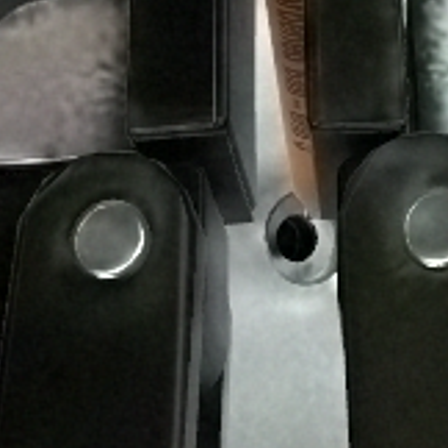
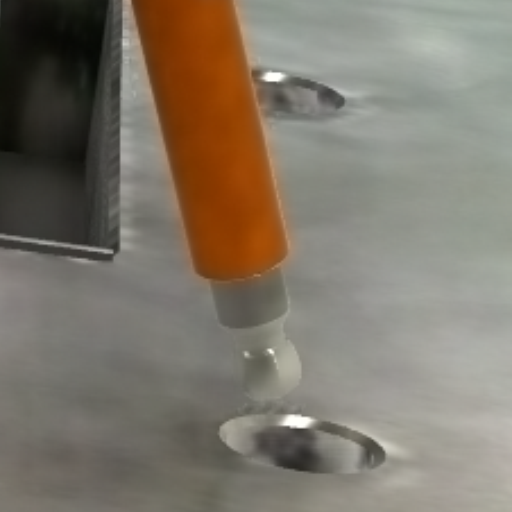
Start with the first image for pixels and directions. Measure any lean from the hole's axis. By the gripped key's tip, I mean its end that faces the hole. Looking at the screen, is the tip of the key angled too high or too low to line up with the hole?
Too low
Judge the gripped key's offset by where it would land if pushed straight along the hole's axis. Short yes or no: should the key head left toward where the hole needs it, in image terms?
Yes
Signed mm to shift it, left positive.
1 mm
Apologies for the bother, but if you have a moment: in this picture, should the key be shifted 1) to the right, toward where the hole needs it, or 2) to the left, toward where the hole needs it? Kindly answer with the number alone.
2
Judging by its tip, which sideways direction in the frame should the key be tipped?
Left
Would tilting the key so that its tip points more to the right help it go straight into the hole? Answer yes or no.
no
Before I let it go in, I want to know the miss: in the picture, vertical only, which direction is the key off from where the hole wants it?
Up
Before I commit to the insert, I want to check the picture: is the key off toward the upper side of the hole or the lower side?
It's off toward the upper side in the picture.
